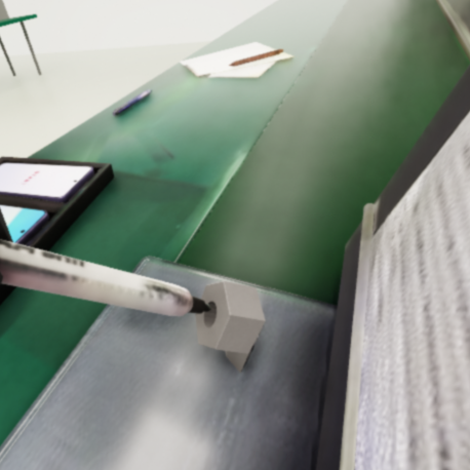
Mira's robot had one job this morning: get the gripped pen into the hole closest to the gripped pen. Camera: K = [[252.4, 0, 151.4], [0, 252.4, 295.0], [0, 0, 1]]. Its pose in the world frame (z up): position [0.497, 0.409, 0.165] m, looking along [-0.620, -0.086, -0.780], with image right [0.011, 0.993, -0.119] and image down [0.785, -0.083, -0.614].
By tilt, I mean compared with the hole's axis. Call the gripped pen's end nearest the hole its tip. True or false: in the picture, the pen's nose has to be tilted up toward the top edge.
True
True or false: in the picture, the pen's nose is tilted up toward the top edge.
False
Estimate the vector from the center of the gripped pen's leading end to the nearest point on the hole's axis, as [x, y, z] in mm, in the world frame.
[2.4, -0.8, -1.8]
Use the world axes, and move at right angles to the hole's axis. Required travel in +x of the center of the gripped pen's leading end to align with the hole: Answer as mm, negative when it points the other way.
2.4
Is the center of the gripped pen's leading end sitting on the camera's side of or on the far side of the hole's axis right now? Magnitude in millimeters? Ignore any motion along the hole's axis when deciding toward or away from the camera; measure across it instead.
Camera's side, 0.1 mm
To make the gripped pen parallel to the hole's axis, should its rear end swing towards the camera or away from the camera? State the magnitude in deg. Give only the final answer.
Away, 13°
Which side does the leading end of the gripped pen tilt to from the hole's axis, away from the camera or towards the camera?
Away
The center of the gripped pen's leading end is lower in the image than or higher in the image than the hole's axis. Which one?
Higher
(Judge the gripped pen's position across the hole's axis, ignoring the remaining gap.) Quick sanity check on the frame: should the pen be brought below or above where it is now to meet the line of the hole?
Below
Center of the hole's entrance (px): (209, 314)
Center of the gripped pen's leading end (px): (209, 308)
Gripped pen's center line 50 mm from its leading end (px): (128, 290)
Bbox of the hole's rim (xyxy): [203, 301, 216, 327]
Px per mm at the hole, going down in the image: 1.8
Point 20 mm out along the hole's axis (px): (176, 308)
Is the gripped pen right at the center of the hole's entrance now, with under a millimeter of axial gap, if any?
Yes
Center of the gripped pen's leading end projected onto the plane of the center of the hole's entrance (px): (210, 308)
